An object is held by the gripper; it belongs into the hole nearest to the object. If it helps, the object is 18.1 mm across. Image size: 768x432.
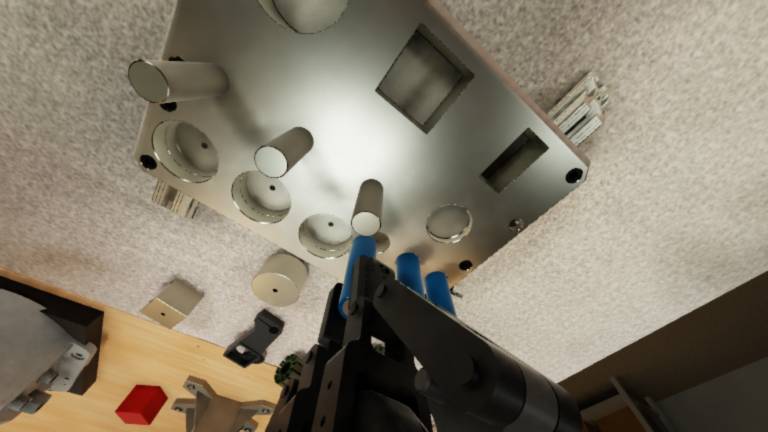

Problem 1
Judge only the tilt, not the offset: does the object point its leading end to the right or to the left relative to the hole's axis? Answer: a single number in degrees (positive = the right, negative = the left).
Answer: -1.1
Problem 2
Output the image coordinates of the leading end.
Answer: x=364, y=245
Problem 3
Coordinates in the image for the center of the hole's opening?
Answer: x=377, y=242
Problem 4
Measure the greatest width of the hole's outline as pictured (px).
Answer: 25
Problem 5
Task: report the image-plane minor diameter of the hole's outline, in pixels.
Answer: 20
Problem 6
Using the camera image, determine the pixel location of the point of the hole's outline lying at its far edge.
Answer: x=375, y=252
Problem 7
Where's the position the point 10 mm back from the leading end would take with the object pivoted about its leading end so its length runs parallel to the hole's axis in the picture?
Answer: x=362, y=253
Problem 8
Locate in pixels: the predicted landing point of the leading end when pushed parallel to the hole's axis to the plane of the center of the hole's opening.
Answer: x=364, y=242
